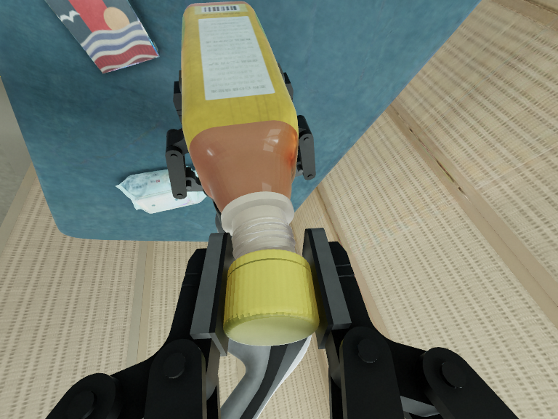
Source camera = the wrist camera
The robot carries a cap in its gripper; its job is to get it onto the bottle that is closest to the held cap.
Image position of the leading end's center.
[269, 272]
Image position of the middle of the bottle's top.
[266, 259]
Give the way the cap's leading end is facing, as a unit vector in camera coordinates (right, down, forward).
[-0.07, -0.71, 0.70]
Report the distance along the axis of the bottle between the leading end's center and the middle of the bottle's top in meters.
0.008 m
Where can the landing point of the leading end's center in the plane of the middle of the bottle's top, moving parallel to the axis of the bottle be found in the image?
[265, 253]
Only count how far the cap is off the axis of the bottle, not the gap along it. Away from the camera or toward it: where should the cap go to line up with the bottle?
Away from it
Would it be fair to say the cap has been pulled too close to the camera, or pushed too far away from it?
pulled
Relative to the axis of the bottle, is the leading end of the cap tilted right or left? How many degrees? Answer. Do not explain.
Right, 8°
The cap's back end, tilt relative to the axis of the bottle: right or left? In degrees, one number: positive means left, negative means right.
8
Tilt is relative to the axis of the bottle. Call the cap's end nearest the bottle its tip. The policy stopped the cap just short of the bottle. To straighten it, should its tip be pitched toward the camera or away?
Its tip should be pitched toward the camera.
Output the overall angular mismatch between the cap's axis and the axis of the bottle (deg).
15°
